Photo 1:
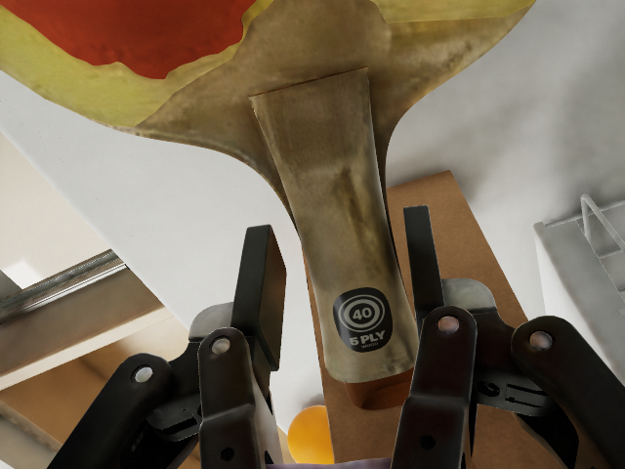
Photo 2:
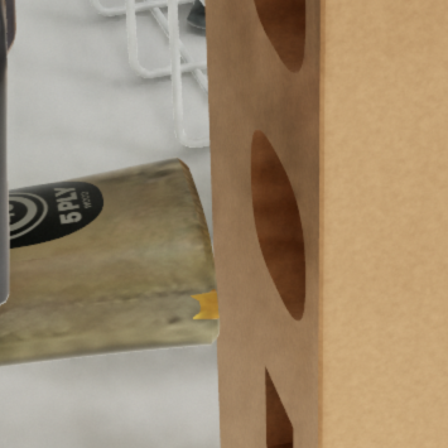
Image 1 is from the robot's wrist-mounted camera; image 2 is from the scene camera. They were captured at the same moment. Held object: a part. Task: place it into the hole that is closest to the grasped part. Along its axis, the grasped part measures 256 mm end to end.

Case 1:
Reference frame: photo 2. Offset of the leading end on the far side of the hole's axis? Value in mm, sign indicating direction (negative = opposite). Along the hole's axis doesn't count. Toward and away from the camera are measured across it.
-3.3
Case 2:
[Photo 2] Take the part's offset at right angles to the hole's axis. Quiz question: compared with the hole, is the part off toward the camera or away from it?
Toward it
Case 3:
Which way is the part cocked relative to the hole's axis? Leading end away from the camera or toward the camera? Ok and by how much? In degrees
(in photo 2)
toward, 5°
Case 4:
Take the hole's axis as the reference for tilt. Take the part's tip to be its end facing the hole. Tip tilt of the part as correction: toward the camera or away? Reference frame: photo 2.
As correction, the tip should be tilted 5° away from the camera.
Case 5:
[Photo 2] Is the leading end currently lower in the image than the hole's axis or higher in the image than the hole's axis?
lower
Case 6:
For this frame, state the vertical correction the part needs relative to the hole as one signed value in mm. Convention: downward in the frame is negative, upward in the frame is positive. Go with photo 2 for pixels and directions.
+2.1 mm
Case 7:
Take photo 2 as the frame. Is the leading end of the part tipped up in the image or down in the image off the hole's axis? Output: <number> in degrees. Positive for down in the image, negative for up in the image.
1
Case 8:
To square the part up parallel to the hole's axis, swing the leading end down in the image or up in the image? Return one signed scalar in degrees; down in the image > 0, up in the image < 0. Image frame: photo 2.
-1
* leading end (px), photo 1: (373, 352)
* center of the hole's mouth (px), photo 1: (392, 373)
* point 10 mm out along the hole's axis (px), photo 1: (386, 355)
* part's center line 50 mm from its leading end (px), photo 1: (350, 238)
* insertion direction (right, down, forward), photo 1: [0.27, 0.73, 0.63]
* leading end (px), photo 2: (204, 248)
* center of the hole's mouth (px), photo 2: (277, 224)
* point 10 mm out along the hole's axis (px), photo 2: (218, 233)
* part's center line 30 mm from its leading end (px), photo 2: (22, 273)
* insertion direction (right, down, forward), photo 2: [0.97, -0.16, 0.16]
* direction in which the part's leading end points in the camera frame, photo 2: [0.99, -0.14, 0.07]
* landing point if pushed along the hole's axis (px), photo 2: (283, 236)
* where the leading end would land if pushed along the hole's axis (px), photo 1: (381, 375)
